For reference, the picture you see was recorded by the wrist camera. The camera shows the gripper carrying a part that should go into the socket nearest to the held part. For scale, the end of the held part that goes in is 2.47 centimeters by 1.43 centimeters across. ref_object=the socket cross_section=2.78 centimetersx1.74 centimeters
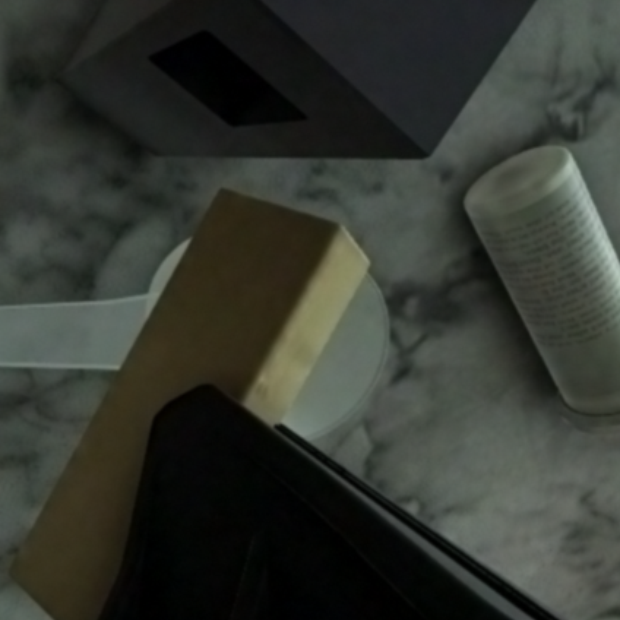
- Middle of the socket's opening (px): [220, 85]
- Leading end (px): [295, 223]
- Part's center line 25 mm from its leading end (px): [220, 357]
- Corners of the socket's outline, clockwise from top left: [145, 57], [205, 28], [310, 119], [231, 127]
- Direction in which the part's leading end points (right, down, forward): [0.48, -0.87, -0.04]
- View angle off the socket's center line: 75°
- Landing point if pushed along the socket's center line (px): [320, 184]
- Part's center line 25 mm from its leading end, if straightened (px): [210, 351]
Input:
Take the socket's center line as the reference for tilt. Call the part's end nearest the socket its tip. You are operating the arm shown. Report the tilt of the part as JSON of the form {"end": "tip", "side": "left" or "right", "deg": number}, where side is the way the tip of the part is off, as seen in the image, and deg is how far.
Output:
{"end": "tip", "side": "left", "deg": 4}
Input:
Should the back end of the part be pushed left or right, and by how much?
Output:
Left, 4°
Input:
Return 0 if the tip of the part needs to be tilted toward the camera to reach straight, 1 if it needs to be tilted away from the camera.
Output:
0
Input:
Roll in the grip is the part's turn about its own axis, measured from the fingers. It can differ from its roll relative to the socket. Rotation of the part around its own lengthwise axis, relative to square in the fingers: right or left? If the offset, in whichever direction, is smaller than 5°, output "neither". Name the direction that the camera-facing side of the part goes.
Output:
Right
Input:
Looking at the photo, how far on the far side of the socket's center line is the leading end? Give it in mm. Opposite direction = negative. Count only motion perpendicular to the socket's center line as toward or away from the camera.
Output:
14.7
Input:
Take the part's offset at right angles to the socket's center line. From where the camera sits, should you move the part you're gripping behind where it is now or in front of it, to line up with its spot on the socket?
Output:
In front
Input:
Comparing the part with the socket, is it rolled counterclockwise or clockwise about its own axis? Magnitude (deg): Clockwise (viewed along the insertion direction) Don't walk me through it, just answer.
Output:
29° clockwise
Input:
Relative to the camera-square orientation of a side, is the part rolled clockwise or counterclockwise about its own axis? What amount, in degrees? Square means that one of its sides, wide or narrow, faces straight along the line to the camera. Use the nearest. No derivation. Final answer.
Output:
35° counterclockwise
